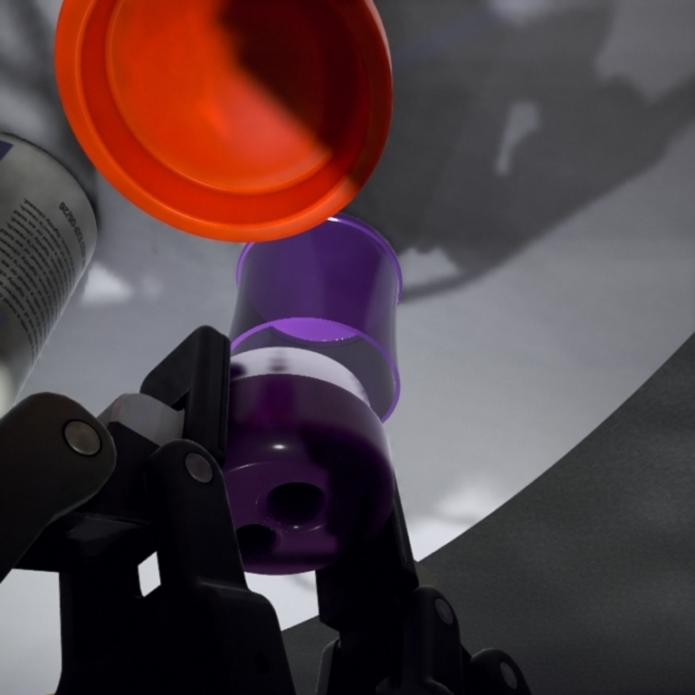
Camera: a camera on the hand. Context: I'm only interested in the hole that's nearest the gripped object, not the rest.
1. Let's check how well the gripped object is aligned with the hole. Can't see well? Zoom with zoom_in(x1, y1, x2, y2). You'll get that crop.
zoom_in(110, 260, 460, 610)
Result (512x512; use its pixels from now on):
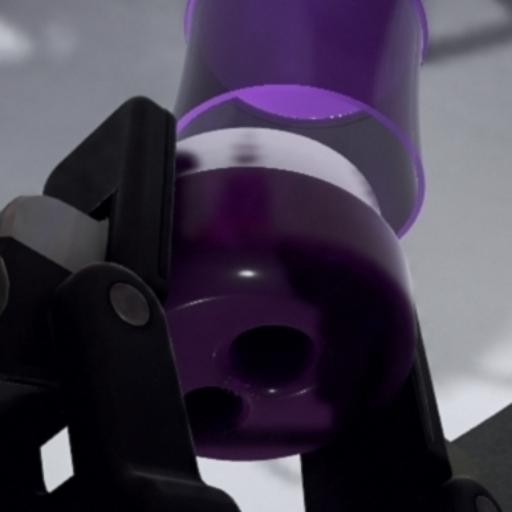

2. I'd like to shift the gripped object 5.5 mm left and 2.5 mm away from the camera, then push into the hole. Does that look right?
Not yet. That move goes the wrong way. Swing the gripped object's rear end 5° left and 5° away from the camera, pivoting on its leading end. Move the gripped object 5.5 mm right and 2.5 mm away from the camera. Then push it straight in.
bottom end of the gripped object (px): (249, 231)
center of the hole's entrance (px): (290, 187)
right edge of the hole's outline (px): (416, 201)
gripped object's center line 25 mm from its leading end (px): (246, 363)
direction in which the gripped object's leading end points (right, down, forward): [-0.06, -0.61, 0.79]
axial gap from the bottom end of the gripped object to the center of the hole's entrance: 12.7 mm
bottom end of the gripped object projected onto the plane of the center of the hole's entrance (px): (257, 172)
